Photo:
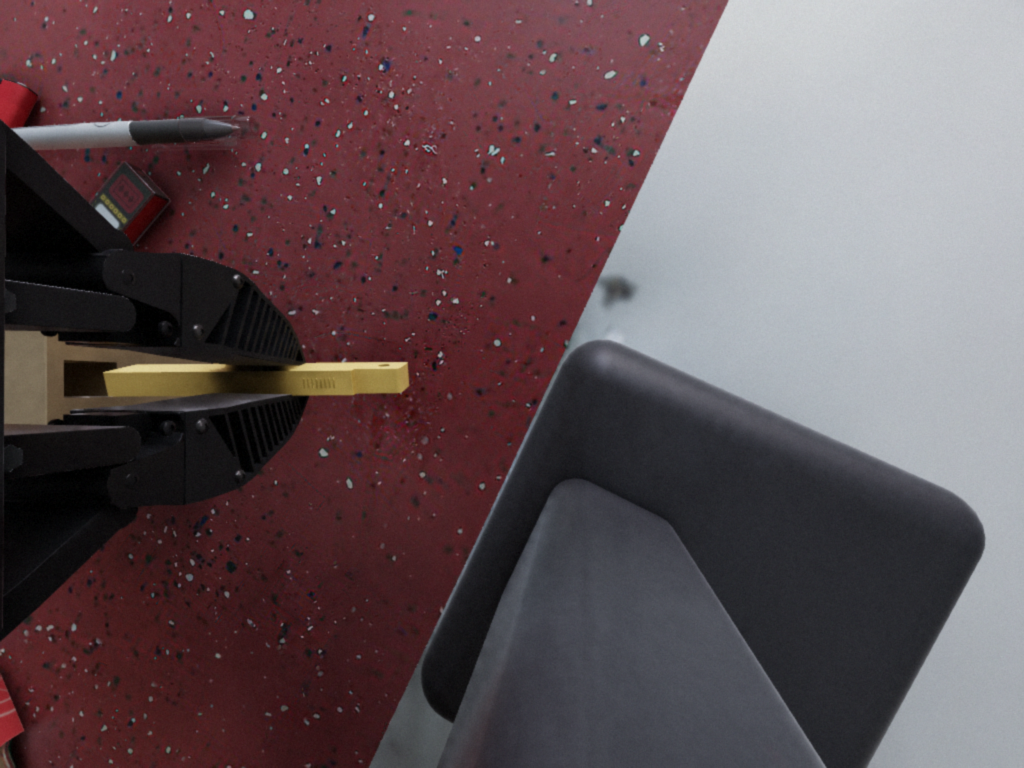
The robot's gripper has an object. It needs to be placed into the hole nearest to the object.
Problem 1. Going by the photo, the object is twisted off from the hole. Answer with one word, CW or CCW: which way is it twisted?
CCW
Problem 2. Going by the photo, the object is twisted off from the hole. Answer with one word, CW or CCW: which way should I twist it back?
CW
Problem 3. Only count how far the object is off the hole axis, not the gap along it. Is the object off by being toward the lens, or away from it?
Toward the lens, 2 mm.
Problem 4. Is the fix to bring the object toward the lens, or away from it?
Away from the lens, 2 mm.
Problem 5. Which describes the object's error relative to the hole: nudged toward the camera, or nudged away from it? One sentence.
It's nudged toward the camera.
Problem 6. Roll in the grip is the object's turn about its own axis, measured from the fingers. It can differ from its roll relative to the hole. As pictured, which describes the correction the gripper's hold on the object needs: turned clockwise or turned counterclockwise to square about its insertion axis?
It needs to be turned clockwise.
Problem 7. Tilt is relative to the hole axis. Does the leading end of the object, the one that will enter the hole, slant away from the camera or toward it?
toward
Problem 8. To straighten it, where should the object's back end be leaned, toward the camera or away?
It should be leaned toward the camera.
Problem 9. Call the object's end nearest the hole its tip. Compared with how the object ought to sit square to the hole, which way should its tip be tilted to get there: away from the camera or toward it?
Away from the camera
